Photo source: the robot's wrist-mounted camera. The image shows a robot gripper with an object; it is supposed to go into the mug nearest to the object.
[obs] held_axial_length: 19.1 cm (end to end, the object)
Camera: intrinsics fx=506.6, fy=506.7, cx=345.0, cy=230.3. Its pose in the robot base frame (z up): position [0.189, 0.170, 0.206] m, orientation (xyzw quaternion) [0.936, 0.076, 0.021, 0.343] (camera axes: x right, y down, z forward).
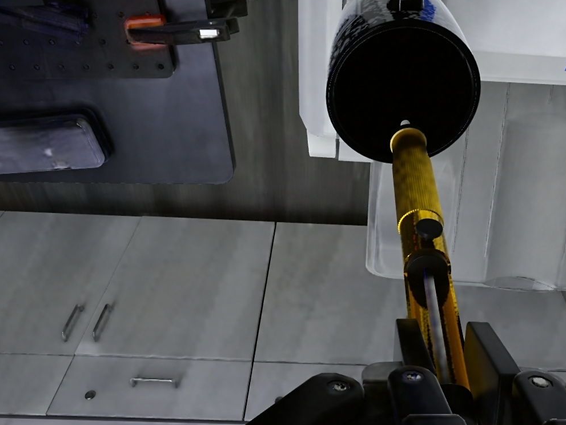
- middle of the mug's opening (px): (402, 99)
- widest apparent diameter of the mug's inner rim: 145 px
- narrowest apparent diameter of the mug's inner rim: 130 px
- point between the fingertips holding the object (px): (439, 347)
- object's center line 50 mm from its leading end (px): (412, 170)
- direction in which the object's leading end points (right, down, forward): [0.02, -0.63, 0.78]
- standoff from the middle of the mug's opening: 2.0 mm
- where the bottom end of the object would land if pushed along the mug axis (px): (405, 122)
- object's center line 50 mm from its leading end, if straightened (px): (413, 171)
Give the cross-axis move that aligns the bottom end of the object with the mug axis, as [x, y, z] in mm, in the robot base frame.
[-4.6, 13.5, 0.0]
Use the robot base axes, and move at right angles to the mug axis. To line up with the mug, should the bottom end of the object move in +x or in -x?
-x
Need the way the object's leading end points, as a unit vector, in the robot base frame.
[0.01, -0.02, -1.00]
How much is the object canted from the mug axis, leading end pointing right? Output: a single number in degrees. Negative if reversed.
0.3
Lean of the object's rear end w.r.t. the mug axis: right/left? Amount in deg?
left, 0.3 deg
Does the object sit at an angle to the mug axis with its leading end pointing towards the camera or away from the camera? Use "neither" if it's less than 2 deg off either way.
neither
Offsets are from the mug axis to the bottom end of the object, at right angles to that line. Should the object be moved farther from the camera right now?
No
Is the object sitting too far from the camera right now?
Yes
